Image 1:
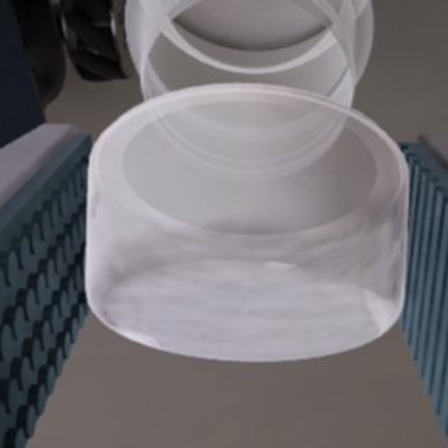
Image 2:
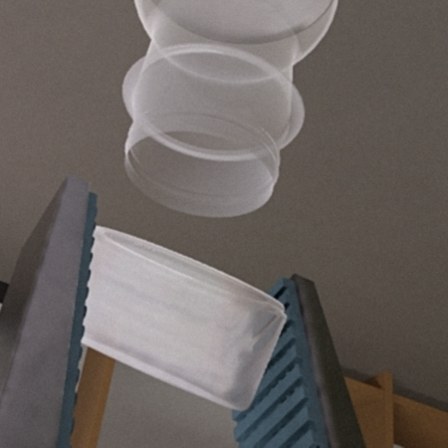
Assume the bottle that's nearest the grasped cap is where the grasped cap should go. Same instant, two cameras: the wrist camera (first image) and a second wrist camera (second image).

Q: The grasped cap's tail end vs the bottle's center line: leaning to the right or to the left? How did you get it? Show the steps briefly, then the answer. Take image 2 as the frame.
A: Leading end at [183, 266]
20 mm back along its center line: [146, 367]
If it were straight, that would be at [166, 367]
The difference has a component of 19.5 px to the left
At about 5.46 px/mm, that's 19.5 / 5.46 = 3.6 mm
Its tail end leans asin(3.6 / 20) = 10° that way, so its leading end points to the right
=> Left
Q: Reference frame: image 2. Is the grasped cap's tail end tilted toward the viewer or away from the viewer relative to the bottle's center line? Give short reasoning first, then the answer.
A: If it were straight, the grasped cap would be seen about 64° from end-on
It's seen about 85° from end-on
Its tail end leans 85 - 64 = 21° away from the viewer, so its leading end points toward the viewer
=> Away
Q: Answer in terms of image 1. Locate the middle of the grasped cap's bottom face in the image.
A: [250, 178]
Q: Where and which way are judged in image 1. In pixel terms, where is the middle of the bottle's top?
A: [248, 86]
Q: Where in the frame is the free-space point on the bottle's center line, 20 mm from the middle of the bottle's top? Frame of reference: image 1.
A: [247, 160]
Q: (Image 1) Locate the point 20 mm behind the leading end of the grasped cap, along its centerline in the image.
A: [245, 316]
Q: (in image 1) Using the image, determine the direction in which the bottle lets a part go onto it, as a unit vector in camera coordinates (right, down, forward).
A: [-0.02, -0.73, 0.68]
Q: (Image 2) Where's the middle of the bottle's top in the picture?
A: [199, 165]
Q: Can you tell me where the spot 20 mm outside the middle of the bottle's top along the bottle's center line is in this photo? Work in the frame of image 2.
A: [185, 247]
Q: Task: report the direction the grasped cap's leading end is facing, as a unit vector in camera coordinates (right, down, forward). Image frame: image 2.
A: [0.38, -0.88, 0.28]
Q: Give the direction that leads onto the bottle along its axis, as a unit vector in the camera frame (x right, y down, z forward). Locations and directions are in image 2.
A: [0.23, -0.74, 0.63]
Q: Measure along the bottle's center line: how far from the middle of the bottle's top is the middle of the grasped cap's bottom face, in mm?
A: 24.2 mm
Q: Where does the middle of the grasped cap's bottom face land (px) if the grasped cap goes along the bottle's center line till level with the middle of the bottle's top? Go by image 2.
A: [201, 165]
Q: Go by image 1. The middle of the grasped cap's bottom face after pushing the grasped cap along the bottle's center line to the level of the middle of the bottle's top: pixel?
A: [251, 85]
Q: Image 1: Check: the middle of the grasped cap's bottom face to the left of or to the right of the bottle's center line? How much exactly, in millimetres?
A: Right, 0.4 mm
